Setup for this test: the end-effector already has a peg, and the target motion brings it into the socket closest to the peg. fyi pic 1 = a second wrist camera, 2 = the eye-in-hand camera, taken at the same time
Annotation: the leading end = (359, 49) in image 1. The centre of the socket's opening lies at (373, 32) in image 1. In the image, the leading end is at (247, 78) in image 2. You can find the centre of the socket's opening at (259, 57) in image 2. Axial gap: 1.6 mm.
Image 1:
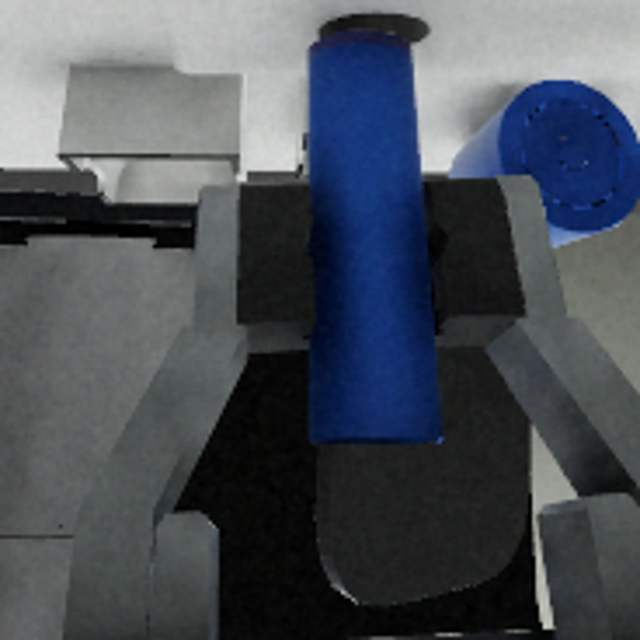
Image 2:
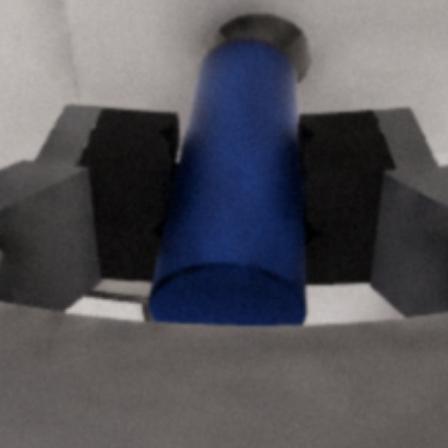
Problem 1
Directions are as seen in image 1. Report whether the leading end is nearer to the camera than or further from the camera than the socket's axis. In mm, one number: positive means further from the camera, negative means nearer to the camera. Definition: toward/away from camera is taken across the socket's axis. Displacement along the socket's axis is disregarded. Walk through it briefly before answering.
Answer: Image 1: leading end at (359, 49), socket at (373, 32)
Image 2: leading end at (247, 78), socket at (259, 57)
Let g be the gap along the axis, d the offset away from image 1's camera, and s the offset to the right in image 1
s ≈ -2.3 mm
In image 1 it looks 2.4 mm out along the axis: 0.95 g + 0.32 d = 2.4
In image 2 it looks 3.6 mm out along the axis: 0.56 g + 0.82 d - 0.12 s = 3.6
Solving: g = 1.5 mm, d = 3.0 mm
Final answer: 3.0
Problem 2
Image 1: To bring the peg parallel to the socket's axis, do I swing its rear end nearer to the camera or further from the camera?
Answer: Further
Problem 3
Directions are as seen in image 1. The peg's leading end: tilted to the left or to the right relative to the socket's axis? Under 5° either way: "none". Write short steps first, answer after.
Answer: Leading end at (359, 49)
30 mm back along its center line: (369, 262)
If it were straight, that would be at (366, 265)
The difference has a component of 3.0 px to the right
At about 7.45 px/mm, that's 3.0 / 7.45 = 0.4 mm
Its rear end leans asin(0.4 / 30) = 1° that way, so its leading end points to the left
Final answer: none
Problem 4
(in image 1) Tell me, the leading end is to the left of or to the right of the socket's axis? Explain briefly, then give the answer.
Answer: Leading end at (359, 49), socket at (373, 32)
Gap along the axis ≈ 1.6 mm
Pushed straight in, it lands at (359, 39)
Its miss has a component of 15.0 px to the left
Scale that way ≈ 6.55 px/mm
Offset = 15.0 / 6.55 = 2.3 mm
Final answer: Left
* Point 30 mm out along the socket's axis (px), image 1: (383, 250)
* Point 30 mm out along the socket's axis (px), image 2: (253, 185)
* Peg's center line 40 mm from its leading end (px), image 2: (234, 249)
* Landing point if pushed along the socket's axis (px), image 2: (247, 73)
